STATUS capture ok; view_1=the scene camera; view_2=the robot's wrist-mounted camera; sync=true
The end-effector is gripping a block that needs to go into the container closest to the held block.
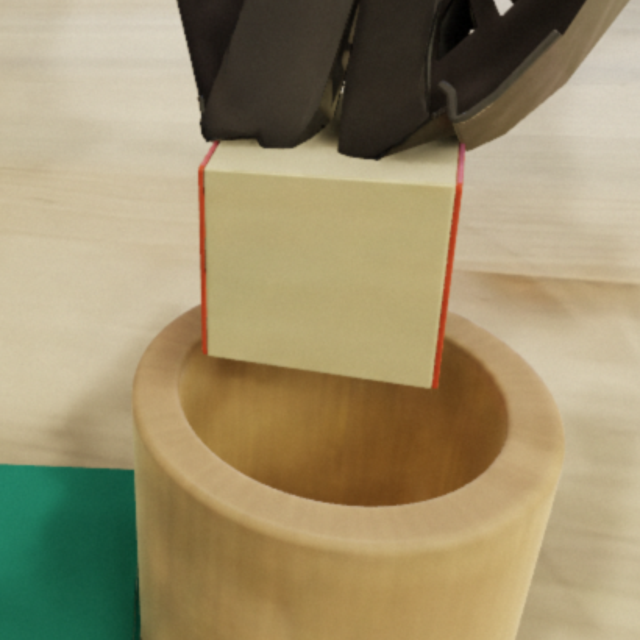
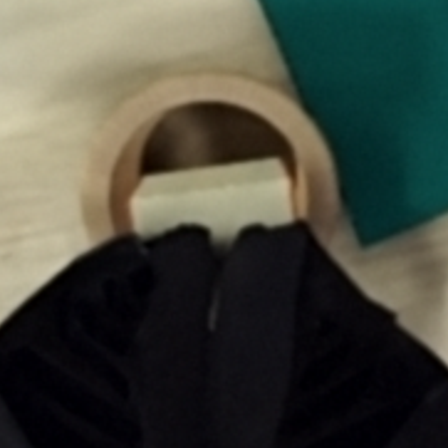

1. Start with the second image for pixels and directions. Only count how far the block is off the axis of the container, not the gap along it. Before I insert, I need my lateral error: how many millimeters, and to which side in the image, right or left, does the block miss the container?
3.2 mm, right
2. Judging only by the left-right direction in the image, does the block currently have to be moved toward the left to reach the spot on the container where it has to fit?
Yes
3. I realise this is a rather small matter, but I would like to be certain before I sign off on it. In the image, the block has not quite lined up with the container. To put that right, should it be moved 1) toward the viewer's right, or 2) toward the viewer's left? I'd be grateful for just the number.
2
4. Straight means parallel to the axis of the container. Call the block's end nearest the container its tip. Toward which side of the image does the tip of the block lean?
Left
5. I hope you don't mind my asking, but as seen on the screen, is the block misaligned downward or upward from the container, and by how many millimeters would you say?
Downward, 5.8 mm
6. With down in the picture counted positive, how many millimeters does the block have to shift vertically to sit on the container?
-5.8 mm
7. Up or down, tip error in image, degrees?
Up 2°
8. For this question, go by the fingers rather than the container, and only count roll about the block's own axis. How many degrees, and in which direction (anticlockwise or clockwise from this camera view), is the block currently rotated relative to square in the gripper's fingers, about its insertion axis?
10°, anticlockwise
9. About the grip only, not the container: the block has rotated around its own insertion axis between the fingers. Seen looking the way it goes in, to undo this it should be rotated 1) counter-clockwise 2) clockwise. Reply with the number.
2
